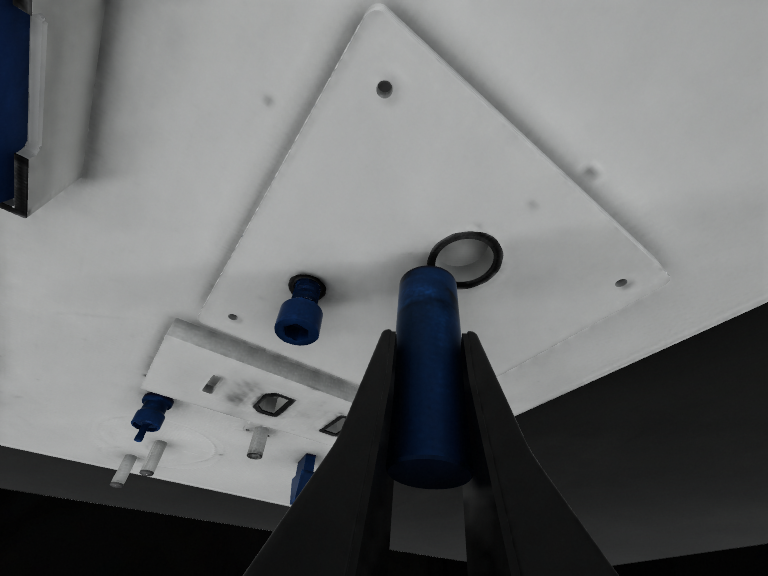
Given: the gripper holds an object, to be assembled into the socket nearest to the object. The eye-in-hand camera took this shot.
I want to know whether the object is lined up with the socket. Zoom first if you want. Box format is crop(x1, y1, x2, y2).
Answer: crop(280, 176, 680, 576)
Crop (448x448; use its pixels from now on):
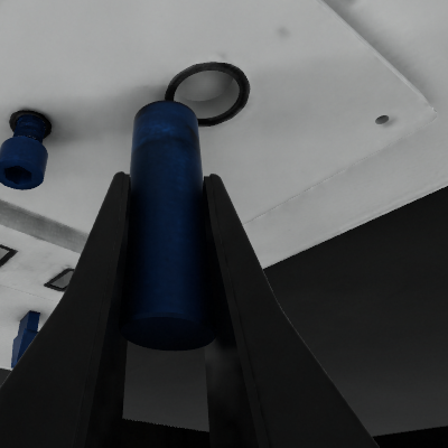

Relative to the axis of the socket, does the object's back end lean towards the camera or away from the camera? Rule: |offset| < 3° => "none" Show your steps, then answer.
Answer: If it were straight, the object would be seen about 44° from end-on
It's seen about 43° from end-on
Its back end leans 44 - 43 = 1° towards the camera, so its leading end points away from the camera
So: none

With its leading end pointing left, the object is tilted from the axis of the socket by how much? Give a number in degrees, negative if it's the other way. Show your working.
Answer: Leading end at [165, 123]
30 mm back along its center line: [166, 228]
If it were straight, that would be at [174, 229]
The difference has a component of 8.5 px left
At about 5.11 px/mm, that's 8.5 / 5.11 = 1.7 mm
Its back end leans asin(1.7 / 30) = 3° that way, so its leading end points right
So: -3
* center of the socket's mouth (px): [206, 96]
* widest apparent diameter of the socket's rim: 67 px
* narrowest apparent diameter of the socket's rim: 49 px
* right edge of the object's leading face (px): [197, 119]
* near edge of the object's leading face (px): [160, 99]
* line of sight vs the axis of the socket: 41°
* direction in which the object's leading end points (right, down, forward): [0.08, -0.69, 0.72]
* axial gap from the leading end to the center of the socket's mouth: 8.7 mm
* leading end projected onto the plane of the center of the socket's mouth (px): [163, 100]
